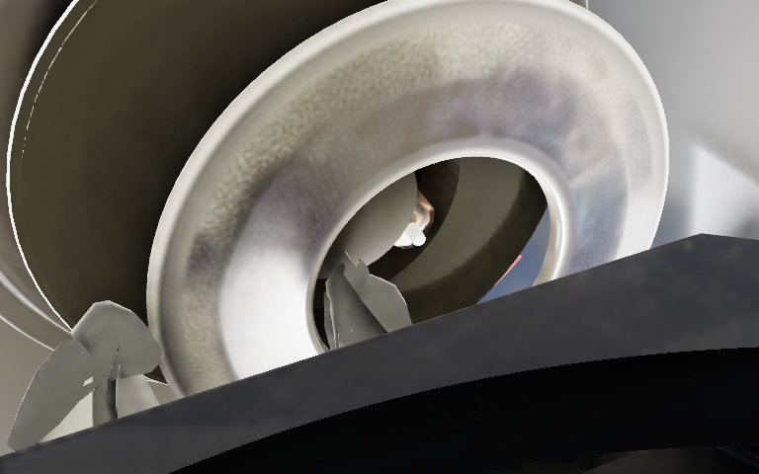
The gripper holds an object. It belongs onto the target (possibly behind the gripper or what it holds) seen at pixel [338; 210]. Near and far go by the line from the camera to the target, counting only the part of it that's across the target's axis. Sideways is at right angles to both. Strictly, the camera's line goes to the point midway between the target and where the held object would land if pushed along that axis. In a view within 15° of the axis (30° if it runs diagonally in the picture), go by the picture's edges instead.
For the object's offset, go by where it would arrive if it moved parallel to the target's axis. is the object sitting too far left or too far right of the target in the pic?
too far right

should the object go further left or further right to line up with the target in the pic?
further left

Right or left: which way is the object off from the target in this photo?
It's off to the right.

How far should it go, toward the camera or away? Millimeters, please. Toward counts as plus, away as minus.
+26.0 mm

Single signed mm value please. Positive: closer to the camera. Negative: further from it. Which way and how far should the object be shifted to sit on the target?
26.0

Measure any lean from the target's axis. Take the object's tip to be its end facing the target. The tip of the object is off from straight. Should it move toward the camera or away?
toward

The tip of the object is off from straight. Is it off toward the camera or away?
away
